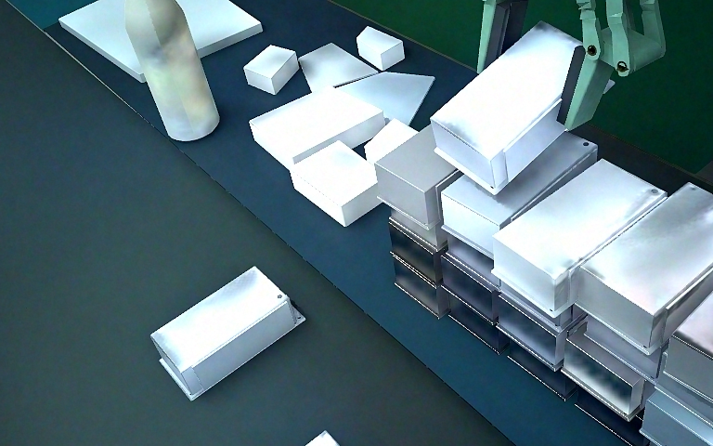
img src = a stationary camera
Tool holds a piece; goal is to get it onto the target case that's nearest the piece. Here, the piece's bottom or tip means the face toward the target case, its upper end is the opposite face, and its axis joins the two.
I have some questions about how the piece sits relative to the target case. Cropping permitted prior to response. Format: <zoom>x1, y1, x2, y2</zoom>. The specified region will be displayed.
<zoom>410, 10, 680, 280</zoom>
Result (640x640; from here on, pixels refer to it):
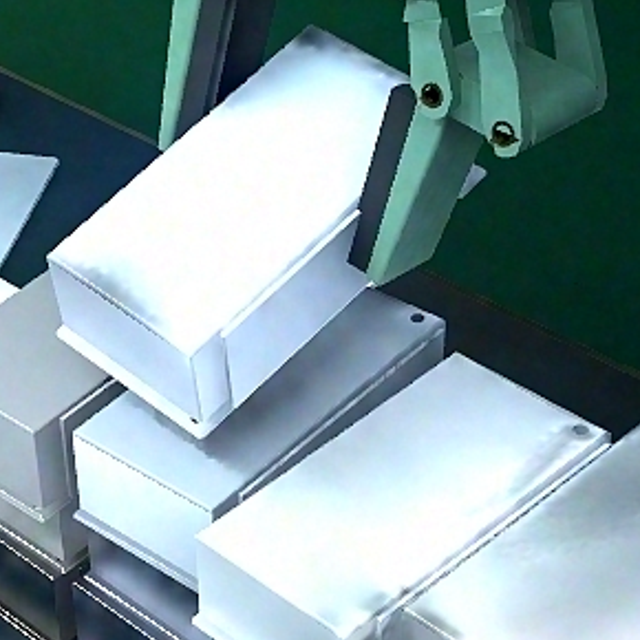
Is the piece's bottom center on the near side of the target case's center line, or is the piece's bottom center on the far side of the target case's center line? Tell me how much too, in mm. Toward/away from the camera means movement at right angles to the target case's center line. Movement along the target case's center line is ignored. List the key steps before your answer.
Bottom at [270, 254], target case at [265, 375]
Gap along the axis ≈ 36.4 mm
Pushed straight on, it lands at [271, 358]
Its miss has a component of 16.2 px to the far side
Scale that way ≈ 2.29 px/mm
Offset = 16.2 / 2.29 = 7.1 mm
=> Far side, 7.1 mm
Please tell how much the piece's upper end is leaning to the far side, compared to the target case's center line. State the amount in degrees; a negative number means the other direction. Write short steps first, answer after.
If it were straight, the piece would be seen about 54° from end-on
It's seen about 39° from end-on
Its upper end leans 54 - 39 = 15° to the near side, so its bottom points to the far side
=> -15
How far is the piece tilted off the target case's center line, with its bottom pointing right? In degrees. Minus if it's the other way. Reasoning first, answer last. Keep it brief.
Bottom at [270, 254]
30 mm back along its center line: [263, 180]
If it were straight, that would be at [269, 159]
The difference has a component of 6.2 px left
At about 4.0 px/mm, that's 6.2 / 4.0 = 1.6 mm
Its upper end leans asin(1.6 / 30) = 3° that way, so its bottom points right
=> 3
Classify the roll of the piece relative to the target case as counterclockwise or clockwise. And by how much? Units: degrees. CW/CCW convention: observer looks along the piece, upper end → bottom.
Clockwise, 3 degrees
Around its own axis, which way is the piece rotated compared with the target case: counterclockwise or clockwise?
Clockwise
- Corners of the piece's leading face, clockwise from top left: [54, 334], [332, 86], [488, 173], [201, 440]
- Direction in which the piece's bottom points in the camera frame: [0.24, 0.52, 0.82]
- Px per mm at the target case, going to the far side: 2.3
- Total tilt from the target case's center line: 15 degrees
